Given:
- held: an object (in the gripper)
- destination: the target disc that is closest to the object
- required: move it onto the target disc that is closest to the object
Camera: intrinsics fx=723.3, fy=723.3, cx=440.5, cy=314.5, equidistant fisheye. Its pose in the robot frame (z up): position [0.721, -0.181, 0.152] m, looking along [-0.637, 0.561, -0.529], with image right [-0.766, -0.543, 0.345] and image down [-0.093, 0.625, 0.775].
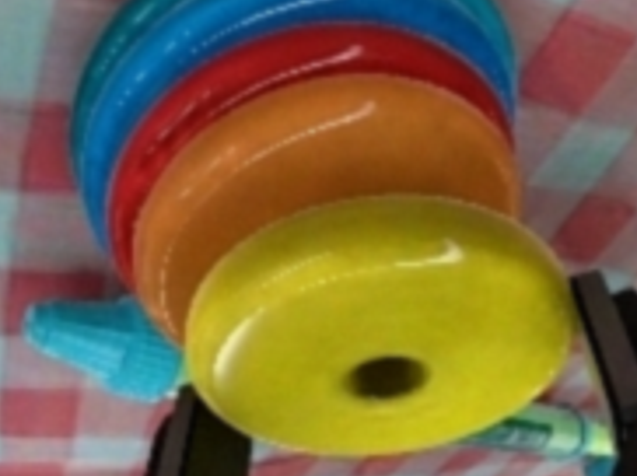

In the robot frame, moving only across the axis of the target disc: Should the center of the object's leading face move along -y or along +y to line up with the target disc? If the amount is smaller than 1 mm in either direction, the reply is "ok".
+y
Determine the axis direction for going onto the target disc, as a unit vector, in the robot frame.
[0.00, 0.00, -1.00]
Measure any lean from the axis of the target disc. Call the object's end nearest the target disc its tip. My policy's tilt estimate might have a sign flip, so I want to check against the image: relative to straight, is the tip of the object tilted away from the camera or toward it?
The tip is tilted away from the camera.
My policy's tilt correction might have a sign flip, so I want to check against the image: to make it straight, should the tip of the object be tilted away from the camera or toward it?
The tip should be tilted toward the camera.
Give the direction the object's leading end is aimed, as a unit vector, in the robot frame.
[-0.17, -0.10, -0.98]
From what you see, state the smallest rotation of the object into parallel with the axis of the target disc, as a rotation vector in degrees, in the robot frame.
[6, -10, 0]
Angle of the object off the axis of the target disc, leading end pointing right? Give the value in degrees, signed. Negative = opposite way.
+11
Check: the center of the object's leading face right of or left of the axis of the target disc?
right
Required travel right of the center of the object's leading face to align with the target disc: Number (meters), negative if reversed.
-0.004
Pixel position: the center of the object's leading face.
(379, 320)
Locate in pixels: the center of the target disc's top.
(341, 270)
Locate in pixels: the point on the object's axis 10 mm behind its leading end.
(384, 362)
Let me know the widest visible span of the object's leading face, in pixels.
362
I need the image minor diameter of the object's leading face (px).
215
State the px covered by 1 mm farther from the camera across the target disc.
2.9
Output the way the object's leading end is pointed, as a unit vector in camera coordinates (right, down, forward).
[-0.15, -0.81, 0.57]
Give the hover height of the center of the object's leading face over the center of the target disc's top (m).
0.017
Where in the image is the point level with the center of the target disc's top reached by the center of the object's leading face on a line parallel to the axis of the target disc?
(356, 259)
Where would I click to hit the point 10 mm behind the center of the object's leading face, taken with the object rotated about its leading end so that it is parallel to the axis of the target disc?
(394, 360)
